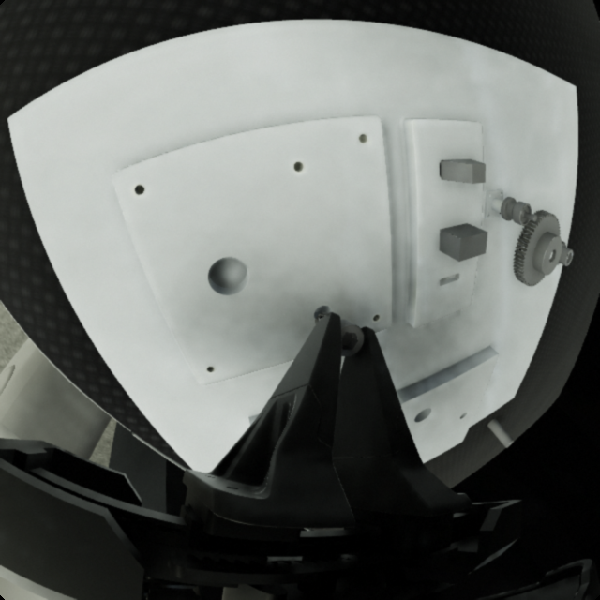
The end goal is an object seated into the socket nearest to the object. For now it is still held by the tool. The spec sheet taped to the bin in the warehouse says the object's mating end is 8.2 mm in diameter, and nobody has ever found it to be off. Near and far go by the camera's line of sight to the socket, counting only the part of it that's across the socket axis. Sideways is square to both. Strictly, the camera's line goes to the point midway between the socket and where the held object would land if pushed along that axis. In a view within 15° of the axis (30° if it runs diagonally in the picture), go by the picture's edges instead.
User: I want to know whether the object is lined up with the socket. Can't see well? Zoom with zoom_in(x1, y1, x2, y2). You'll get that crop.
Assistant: zoom_in(280, 270, 390, 380)
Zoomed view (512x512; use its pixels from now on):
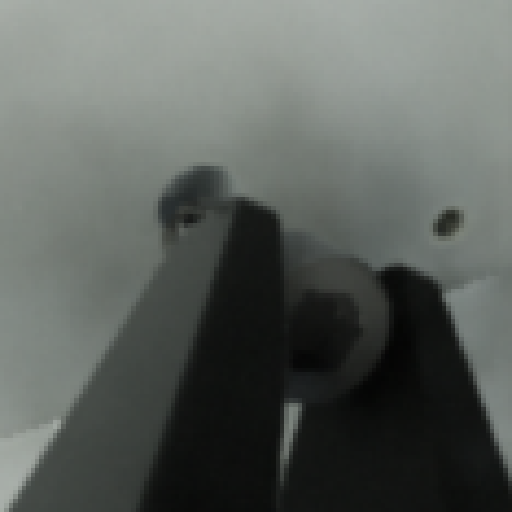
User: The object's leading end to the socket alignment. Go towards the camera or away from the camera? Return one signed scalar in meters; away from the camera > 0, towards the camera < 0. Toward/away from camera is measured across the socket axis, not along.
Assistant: 0.0021
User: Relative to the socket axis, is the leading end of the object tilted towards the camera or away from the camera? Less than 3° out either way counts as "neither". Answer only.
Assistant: Away
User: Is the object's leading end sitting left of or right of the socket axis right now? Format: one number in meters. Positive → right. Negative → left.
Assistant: -0.0016
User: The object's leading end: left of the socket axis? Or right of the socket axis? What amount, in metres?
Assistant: Left, 0.0016 m
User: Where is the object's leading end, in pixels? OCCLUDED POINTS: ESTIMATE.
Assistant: [201, 235]
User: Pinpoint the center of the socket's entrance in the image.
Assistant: [200, 204]
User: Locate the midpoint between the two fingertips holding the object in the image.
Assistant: [298, 256]
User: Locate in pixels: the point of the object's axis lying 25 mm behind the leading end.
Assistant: [307, 320]
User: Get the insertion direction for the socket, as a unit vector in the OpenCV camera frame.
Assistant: [-0.27, -0.47, 0.84]
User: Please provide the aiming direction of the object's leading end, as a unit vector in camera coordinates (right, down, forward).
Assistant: [-0.28, -0.22, 0.94]
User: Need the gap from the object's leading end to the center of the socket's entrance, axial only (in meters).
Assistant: 0.0071 m
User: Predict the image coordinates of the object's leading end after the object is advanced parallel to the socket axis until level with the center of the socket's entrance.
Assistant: [178, 199]
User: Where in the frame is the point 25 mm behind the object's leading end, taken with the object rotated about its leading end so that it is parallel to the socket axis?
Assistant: [298, 390]
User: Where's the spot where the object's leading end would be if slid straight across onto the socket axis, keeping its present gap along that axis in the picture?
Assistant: [223, 240]
